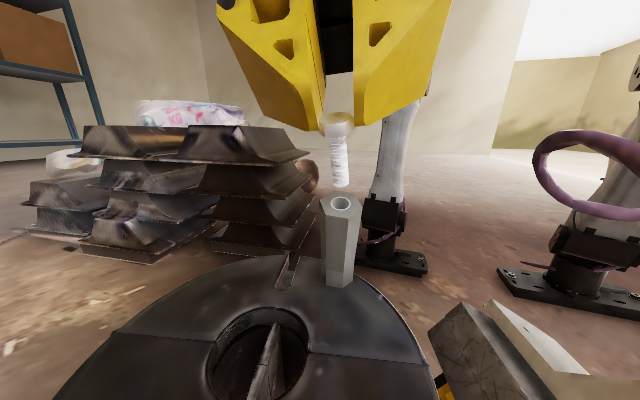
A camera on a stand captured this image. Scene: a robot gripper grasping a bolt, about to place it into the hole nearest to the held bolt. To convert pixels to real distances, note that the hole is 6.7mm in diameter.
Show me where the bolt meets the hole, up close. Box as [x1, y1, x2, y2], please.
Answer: [270, 80, 420, 230]
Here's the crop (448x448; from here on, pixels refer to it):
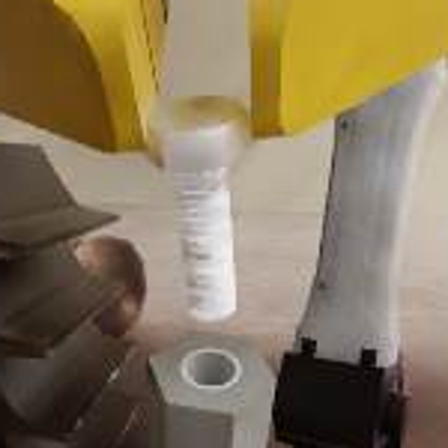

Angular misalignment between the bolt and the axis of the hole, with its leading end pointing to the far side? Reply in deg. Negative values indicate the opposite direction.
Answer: -1

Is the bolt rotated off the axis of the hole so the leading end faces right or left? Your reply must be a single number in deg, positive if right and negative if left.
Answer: 7

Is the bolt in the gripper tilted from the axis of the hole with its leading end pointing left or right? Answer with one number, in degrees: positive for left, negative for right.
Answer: -7

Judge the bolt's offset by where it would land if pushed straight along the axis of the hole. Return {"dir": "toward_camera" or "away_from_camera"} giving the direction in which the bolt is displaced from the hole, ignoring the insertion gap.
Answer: {"dir": "away_from_camera"}

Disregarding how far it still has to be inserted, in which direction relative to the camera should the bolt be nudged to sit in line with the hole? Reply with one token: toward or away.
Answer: toward
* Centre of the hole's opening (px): [210, 368]
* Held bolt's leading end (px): [212, 309]
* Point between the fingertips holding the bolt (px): [192, 94]
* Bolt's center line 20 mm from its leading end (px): [197, 152]
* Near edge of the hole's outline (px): [209, 386]
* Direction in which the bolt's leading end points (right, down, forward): [0.14, 0.76, 0.64]

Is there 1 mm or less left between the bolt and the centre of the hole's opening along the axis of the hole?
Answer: No
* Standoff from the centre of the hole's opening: 8 mm
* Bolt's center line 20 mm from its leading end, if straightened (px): [220, 153]
